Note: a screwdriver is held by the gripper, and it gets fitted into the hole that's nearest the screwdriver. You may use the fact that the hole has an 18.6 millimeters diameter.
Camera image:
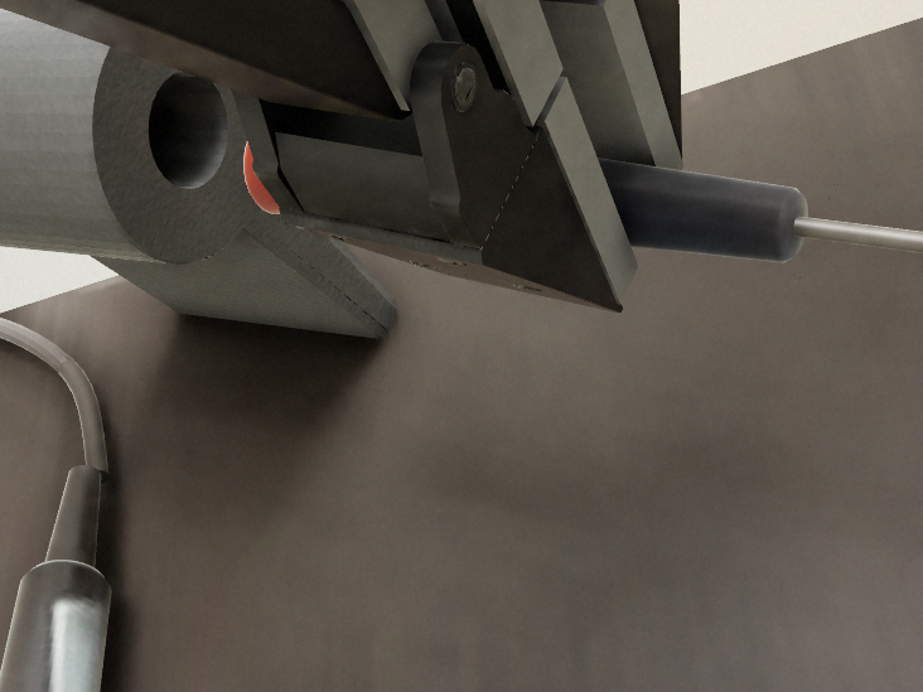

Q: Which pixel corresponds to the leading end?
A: (277, 159)

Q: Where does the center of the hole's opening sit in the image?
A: (189, 130)

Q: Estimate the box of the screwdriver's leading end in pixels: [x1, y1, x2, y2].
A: [240, 105, 311, 213]

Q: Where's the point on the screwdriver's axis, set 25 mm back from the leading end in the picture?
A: (412, 177)

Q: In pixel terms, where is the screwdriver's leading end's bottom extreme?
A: (273, 213)

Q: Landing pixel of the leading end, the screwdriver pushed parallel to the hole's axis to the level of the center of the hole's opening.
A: (186, 155)

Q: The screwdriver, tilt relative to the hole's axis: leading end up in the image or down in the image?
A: Up

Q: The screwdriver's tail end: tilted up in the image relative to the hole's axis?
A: No

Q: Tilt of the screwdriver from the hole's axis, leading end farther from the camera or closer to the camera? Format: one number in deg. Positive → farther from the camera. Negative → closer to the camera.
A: 2.4

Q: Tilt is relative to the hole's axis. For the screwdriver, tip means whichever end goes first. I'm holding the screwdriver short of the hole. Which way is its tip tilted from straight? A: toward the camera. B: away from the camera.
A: B
